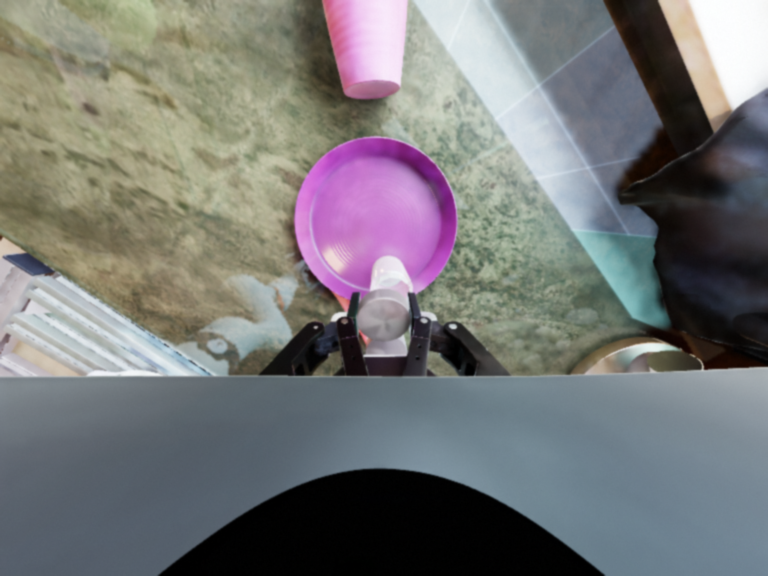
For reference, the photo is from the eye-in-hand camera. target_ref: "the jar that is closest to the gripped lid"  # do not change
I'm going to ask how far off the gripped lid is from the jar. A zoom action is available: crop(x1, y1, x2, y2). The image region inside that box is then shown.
crop(340, 250, 440, 350)
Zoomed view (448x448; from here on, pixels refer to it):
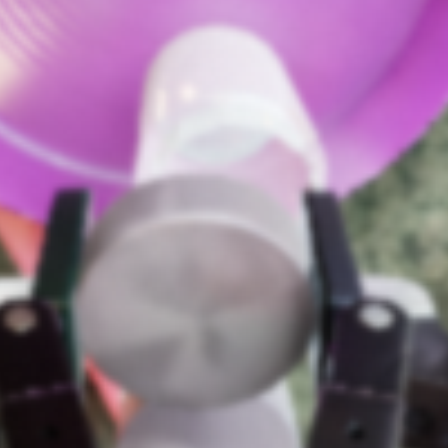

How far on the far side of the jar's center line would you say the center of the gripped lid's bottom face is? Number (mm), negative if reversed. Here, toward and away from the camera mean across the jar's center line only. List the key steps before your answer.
Leading end at (195, 270), jar at (235, 203)
Gap along the axis ≈ 23.3 mm
Pushed straight on, it lands at (193, 225)
Its miss has a component of 16.7 px away from the camera
Scale that way ≈ 4.47 px/mm
Offset = 16.7 / 4.47 = 3.7 mm
Answer: 3.7

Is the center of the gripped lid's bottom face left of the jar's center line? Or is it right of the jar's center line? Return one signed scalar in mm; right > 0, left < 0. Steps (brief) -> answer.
Leading end at (195, 270), jar at (235, 203)
Gap along the axis ≈ 23.3 mm
Pushed straight on, it lands at (193, 225)
Its miss has a component of 44.3 px left
Scale that way ≈ 4.79 px/mm
Offset = 44.3 / 4.79 = 9.2 mm
Answer: -9.2
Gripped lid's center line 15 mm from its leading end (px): (196, 320)
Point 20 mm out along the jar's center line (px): (241, 240)
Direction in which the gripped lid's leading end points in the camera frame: [-0.01, -0.49, 0.87]
